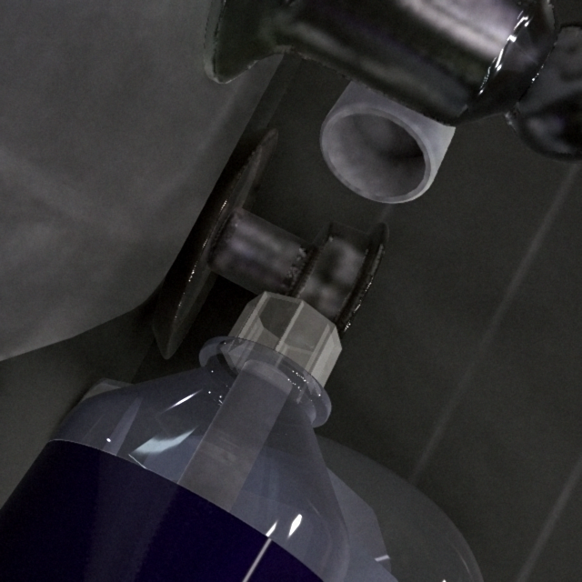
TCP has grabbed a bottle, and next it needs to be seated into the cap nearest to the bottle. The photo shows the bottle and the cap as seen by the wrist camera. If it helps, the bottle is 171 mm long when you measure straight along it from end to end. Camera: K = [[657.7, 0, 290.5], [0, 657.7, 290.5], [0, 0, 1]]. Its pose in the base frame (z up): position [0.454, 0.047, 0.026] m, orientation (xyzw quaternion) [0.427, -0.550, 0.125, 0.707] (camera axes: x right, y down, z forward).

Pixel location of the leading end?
[294, 325]
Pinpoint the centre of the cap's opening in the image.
[374, 157]
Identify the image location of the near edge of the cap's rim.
[394, 121]
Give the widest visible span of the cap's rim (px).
104 px
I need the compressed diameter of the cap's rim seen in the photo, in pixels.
75 px
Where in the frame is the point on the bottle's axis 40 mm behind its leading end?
[179, 538]
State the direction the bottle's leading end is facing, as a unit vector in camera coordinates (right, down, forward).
[0.42, -0.75, 0.51]
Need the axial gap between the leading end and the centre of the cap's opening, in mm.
35 mm
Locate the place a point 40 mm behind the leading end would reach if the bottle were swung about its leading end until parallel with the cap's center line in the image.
[177, 537]
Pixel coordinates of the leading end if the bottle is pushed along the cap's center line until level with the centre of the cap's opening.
[366, 195]
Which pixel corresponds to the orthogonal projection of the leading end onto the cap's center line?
[297, 292]
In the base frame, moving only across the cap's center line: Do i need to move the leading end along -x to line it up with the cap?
no
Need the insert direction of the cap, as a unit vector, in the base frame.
[0.30, -0.95, 0.05]
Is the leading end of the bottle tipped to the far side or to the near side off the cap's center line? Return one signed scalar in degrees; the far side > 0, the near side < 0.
0
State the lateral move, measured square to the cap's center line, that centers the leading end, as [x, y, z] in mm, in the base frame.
[10.1, 3.0, -2.6]
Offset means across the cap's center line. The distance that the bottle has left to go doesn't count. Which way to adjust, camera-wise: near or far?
Near.
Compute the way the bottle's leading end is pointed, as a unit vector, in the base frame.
[0.29, -0.96, 0.04]
